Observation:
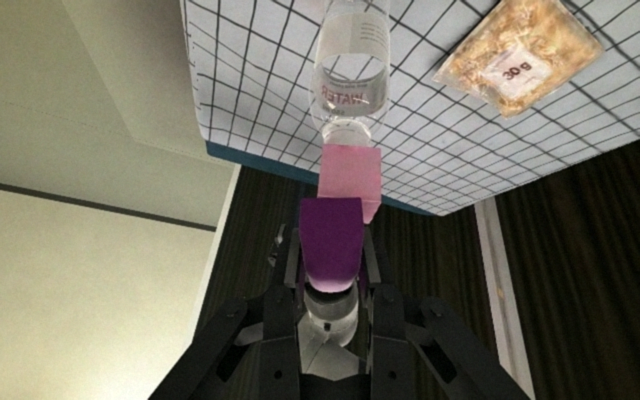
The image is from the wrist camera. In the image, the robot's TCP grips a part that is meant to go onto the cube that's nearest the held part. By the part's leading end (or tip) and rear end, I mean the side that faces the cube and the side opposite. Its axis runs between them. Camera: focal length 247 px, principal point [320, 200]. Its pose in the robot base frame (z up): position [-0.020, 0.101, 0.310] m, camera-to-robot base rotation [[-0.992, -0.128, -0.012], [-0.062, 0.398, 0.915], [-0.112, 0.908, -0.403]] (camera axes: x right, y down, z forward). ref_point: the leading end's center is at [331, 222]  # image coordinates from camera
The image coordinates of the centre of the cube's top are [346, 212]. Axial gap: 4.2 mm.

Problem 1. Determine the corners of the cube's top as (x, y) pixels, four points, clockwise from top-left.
[316, 196], [381, 202], [370, 224], [317, 219]
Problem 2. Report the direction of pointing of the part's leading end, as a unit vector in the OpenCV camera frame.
[0.00, -0.88, 0.48]
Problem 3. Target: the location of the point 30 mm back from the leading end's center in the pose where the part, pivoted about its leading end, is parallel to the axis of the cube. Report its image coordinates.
[326, 272]
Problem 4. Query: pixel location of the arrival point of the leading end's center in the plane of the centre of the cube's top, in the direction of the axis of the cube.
[331, 215]
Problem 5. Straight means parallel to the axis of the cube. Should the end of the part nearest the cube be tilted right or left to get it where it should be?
right
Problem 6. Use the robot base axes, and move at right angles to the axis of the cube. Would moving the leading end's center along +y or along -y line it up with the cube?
-y
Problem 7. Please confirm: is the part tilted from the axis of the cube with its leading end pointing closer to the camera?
No
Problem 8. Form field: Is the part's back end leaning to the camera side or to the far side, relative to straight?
The back end leans 4° to the camera side.
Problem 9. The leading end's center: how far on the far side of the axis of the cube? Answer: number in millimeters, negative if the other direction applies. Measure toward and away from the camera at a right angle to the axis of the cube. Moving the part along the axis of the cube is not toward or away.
8.1
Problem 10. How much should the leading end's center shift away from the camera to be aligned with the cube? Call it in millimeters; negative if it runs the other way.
-8.1
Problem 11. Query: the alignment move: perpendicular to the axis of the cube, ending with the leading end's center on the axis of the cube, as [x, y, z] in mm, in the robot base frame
[-7.5, -8.9, 0.0]
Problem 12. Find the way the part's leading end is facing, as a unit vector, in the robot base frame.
[0.11, 0.09, -0.99]
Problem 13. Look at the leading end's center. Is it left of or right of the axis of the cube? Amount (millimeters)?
Left, 8.3 mm
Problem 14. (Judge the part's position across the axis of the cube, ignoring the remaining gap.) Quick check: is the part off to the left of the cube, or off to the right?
It's off to the left.
